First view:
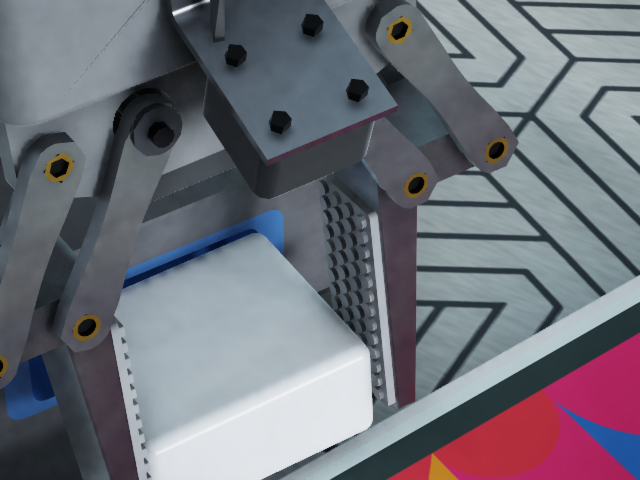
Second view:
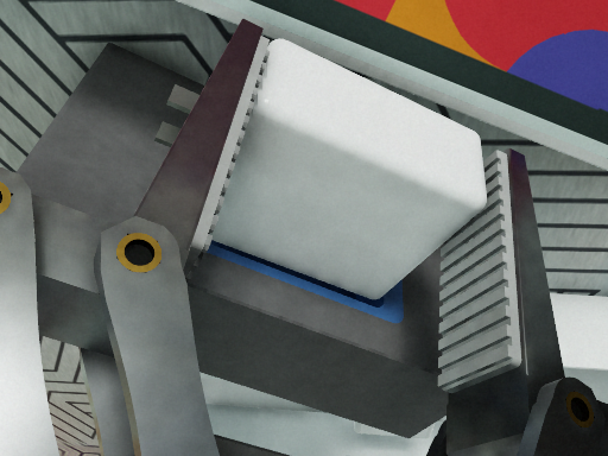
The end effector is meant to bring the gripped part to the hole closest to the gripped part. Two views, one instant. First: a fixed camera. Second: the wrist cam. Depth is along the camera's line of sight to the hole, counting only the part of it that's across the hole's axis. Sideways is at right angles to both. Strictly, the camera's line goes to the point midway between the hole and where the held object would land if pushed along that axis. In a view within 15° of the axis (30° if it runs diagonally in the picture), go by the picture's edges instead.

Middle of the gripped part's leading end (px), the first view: (156, 311)
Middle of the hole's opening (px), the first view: (146, 314)
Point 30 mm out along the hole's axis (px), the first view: (207, 399)
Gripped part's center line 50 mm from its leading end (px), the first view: (264, 440)
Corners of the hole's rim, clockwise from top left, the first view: (23, 321), (258, 224), (260, 308), (34, 404)
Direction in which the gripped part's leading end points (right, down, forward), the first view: [-0.52, -0.54, 0.66]
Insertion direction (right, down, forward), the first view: [-0.51, -0.62, 0.60]
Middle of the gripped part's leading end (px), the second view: (293, 236)
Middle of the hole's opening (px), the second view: (295, 237)
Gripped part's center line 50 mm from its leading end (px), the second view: (382, 118)
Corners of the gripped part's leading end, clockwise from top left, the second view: (210, 169), (379, 237), (376, 304), (188, 234)
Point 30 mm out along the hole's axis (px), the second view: (345, 169)
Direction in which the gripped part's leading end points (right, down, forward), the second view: [-0.42, 0.54, 0.73]
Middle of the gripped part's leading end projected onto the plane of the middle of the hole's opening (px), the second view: (289, 241)
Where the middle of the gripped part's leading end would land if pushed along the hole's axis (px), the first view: (152, 305)
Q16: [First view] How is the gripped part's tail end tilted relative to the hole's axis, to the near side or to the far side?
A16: Near side
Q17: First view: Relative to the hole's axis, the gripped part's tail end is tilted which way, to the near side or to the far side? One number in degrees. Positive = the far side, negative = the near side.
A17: -5
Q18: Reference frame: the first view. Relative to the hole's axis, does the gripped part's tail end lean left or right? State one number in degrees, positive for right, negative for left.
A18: +3
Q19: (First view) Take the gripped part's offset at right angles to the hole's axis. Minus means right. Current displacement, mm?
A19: -2.4 mm
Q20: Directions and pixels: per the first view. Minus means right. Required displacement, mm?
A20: 2.4 mm
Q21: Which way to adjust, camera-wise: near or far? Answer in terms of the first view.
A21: Far.
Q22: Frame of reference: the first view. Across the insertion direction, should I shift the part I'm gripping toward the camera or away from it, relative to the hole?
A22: I should shift it away from the camera.
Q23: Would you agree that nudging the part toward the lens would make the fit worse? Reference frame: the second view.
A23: Yes
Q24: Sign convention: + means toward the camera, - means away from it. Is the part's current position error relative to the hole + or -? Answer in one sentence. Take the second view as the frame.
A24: The error is +.
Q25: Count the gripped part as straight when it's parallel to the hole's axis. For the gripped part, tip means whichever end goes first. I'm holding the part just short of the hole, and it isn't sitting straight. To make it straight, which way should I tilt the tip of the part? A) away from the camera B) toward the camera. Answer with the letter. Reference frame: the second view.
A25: B
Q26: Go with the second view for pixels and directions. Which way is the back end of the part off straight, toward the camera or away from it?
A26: Toward the camera, by 6°.
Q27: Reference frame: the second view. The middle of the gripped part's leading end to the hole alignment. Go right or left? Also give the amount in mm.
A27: Right, 0.8 mm
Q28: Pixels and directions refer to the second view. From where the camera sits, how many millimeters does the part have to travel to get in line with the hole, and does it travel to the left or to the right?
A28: 0.8 mm, to the right
